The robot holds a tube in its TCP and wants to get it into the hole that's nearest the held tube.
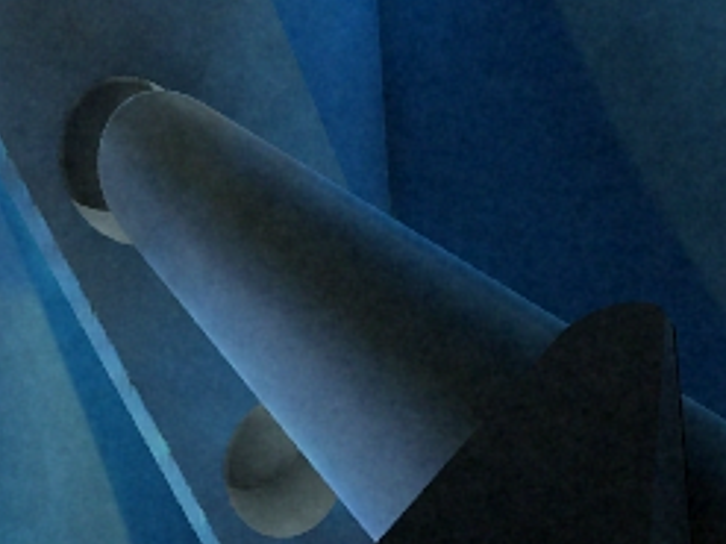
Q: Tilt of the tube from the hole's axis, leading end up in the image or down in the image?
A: down
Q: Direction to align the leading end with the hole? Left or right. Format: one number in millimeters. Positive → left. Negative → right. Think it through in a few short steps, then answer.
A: Leading end at (177, 179), hole at (135, 162)
Gap along the axis ≈ 16.2 mm
Pushed straight in, it lands at (144, 151)
Its miss has a component of 10.0 px right
Scale that way ≈ 5.43 px/mm
Offset = 10.0 / 5.43 = 1.8 mm
Final answer: 1.8
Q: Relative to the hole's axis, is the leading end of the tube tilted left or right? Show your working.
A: Leading end at (177, 179)
50 mm back along its center line: (270, 262)
If it were straight, that would be at (314, 296)
The difference has a component of 41.5 px left
At about 6.98 px/mm, that's 41.5 / 6.98 = 5.9 mm
Its tail end leans asin(5.9 / 50) = 7° that way, so its leading end points right
Final answer: right
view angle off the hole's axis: 27°
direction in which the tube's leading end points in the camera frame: [-0.42, -0.07, 0.90]
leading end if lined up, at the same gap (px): (167, 191)
